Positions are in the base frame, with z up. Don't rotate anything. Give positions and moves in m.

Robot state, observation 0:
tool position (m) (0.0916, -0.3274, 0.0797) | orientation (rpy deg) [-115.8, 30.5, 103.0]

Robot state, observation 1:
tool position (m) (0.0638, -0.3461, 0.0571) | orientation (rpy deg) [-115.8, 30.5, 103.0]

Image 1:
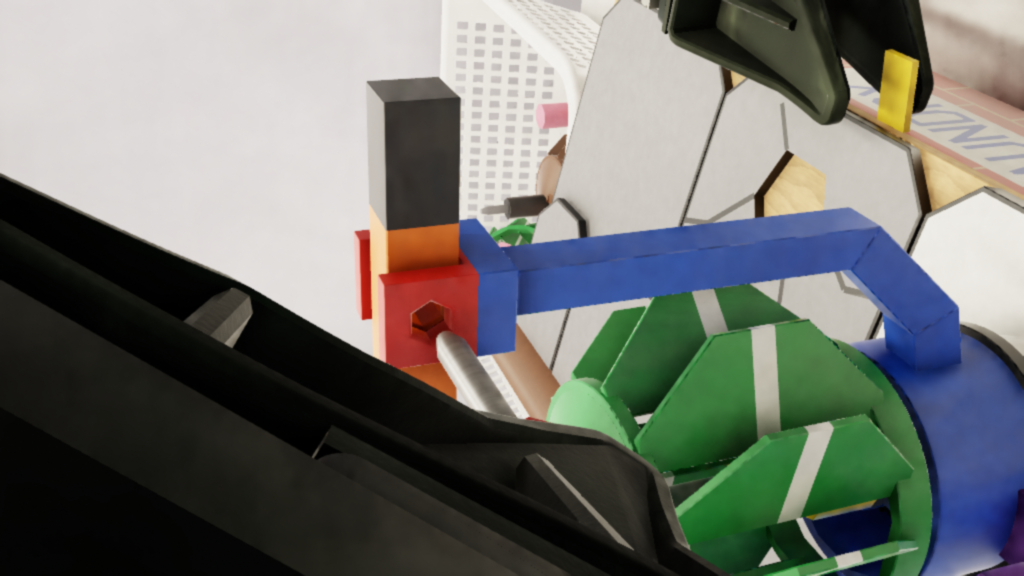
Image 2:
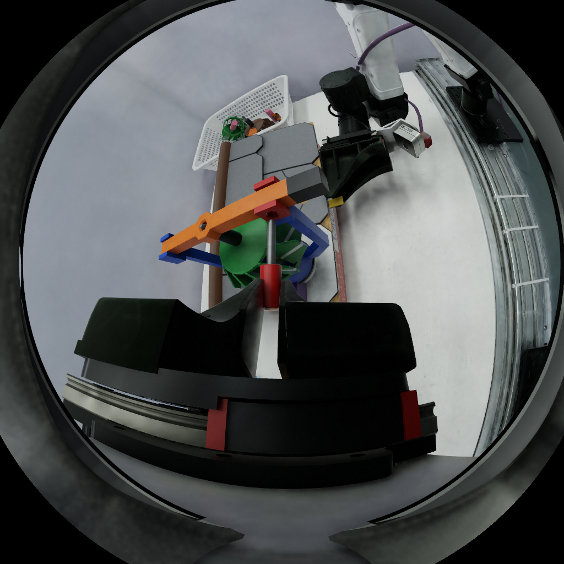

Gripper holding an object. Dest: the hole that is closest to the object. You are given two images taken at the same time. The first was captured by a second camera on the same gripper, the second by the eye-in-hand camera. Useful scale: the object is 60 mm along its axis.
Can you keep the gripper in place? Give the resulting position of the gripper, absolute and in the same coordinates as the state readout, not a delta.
(0.0638, -0.3461, 0.0571)
